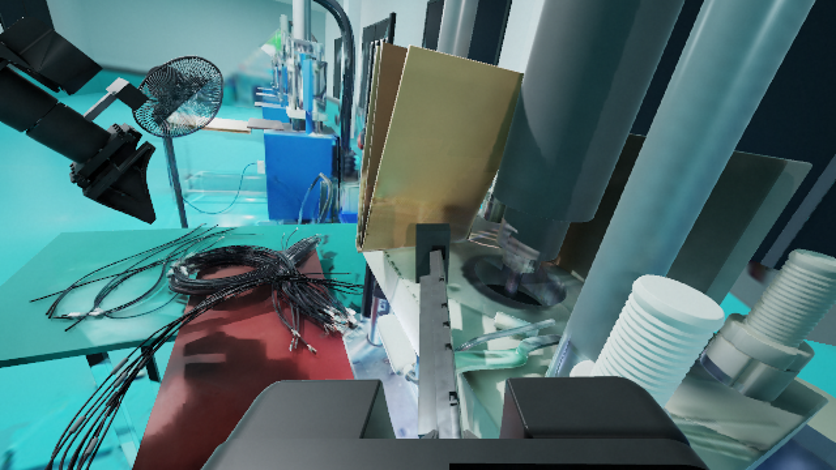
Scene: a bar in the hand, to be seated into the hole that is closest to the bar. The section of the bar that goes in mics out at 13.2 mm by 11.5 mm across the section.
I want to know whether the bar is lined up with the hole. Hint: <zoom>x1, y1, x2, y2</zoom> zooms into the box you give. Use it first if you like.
<zoom>380, 190, 520, 330</zoom>
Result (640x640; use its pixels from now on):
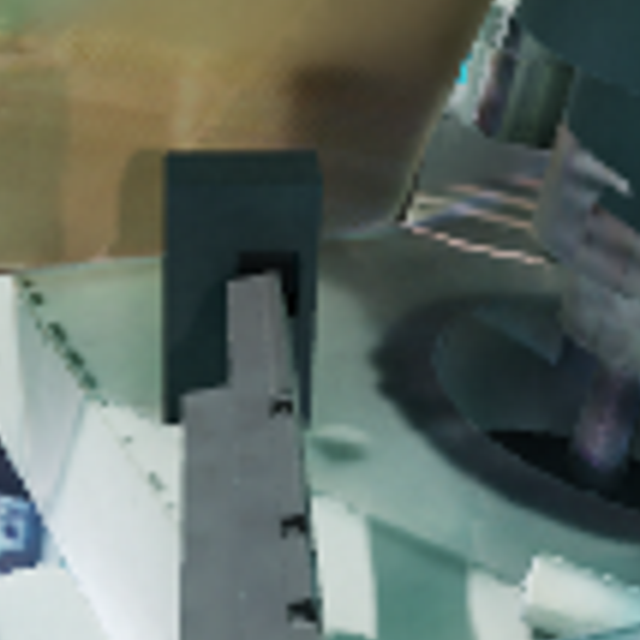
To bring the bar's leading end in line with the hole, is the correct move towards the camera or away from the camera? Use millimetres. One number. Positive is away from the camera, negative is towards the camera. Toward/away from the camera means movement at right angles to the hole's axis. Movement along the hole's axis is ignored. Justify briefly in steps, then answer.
Leading end at (258, 300), hole at (267, 284)
Gap along the axis ≈ 12.7 mm
Pushed straight in, it lands at (255, 274)
Its miss has a component of 10.9 px towards the camera
Scale that way ≈ 3.82 px/mm
Offset = 10.9 / 3.82 = 2.9 mm
Answer: 2.9
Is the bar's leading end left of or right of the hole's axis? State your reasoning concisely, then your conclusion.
Leading end at (258, 300), hole at (267, 284)
Gap along the axis ≈ 12.7 mm
Pushed straight in, it lands at (255, 274)
Its miss has a component of 11.1 px left
Scale that way ≈ 4.32 px/mm
Offset = 11.1 / 4.32 = 2.6 mm
Answer: Left
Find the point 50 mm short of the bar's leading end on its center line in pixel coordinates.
(268, 427)
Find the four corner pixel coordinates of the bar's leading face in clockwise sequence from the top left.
(226, 280), (277, 270), (289, 320), (239, 330)
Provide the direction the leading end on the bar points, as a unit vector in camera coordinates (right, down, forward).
[0.01, -0.42, 0.91]
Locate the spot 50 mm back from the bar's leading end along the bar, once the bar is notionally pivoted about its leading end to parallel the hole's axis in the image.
(271, 425)
